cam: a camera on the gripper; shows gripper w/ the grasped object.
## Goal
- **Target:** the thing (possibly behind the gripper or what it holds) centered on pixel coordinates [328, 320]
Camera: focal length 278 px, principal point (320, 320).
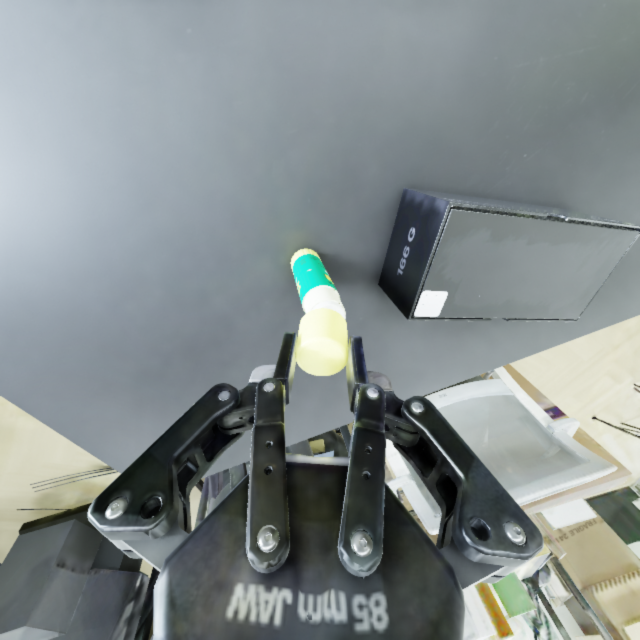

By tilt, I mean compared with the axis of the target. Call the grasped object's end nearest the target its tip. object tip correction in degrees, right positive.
-13.9
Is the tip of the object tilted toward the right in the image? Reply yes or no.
yes
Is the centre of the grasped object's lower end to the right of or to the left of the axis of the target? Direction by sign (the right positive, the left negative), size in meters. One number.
-0.0049
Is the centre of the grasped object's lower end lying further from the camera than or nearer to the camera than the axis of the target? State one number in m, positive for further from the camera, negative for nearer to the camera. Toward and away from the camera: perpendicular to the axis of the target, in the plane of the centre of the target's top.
-0.0036
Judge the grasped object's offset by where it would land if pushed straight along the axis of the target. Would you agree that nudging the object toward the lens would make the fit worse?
Yes
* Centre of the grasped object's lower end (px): (323, 327)
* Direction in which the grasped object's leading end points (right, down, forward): [0.04, -0.60, 0.80]
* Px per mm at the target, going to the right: 1.4
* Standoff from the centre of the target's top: 0.0105 m
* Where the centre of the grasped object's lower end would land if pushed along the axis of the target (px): (320, 318)
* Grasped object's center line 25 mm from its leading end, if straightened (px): (331, 351)
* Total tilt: 13.9°
